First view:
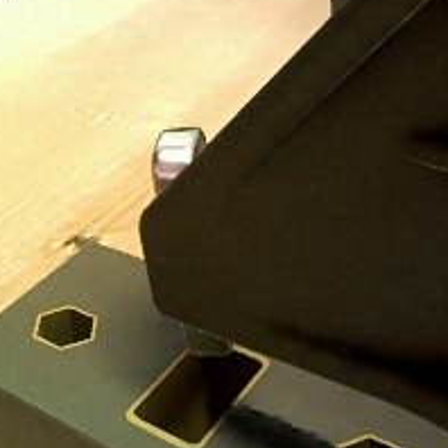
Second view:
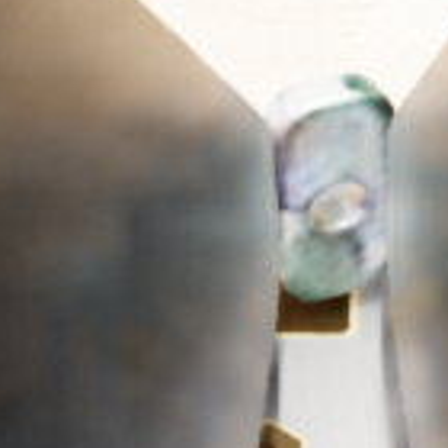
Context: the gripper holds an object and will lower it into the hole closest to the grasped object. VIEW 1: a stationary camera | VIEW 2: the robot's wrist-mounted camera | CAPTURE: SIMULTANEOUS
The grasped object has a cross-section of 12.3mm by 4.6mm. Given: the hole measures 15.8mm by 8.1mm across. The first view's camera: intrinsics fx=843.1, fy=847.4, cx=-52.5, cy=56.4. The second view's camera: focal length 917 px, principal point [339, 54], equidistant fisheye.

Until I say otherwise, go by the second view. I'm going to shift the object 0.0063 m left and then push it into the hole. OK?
Not yet. Swing the object's tail end 8° towards the camera, pivoting on its bottom. Roll it 24° clockwise, as seen from its tail end. Then make that move, and guide it straight in.
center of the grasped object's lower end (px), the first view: [215, 338]
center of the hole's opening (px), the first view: [199, 387]
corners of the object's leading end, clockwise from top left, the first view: [200, 314], [239, 313], [232, 366], [190, 365]
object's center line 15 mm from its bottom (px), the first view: [192, 222]
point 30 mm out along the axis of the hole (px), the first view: [184, 148]
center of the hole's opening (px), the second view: [279, 303]
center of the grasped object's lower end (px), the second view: [334, 283]
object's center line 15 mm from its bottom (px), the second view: [330, 176]
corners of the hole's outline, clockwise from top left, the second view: [214, 273], [351, 275], [349, 334], [205, 331]
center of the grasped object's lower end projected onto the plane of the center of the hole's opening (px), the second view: [335, 294]
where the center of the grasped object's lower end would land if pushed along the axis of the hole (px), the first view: [216, 353]

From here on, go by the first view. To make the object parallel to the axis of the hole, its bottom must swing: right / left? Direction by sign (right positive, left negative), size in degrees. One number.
-7

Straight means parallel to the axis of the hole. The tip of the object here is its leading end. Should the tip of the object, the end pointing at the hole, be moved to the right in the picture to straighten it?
No

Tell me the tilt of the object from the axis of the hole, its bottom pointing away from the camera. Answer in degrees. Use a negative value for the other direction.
-5
